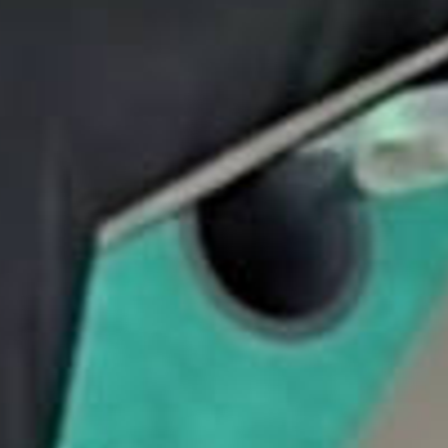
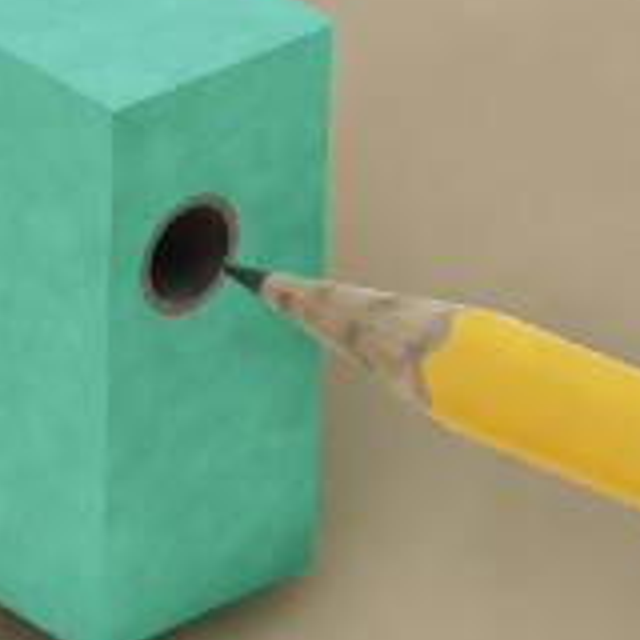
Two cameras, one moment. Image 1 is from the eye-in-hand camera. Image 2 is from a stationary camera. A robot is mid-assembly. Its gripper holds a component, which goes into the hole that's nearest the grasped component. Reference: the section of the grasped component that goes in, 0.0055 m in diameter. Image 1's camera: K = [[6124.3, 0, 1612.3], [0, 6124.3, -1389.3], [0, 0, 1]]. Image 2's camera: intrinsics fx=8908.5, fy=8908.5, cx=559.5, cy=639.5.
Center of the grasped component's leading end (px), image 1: [318, 201]
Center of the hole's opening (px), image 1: [275, 229]
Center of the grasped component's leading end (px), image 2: [225, 268]
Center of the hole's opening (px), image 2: [189, 254]
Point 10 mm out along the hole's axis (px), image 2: [305, 319]
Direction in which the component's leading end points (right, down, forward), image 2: [-0.72, -0.31, 0.62]
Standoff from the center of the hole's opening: 3 mm
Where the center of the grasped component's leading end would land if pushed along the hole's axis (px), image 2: [192, 250]
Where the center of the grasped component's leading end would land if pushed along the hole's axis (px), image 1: [268, 231]
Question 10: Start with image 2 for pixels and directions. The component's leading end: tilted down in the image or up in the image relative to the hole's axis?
Down
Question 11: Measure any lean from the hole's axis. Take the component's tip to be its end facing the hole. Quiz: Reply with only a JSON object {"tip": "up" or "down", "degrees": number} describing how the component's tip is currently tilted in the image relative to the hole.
{"tip": "down", "degrees": 5}
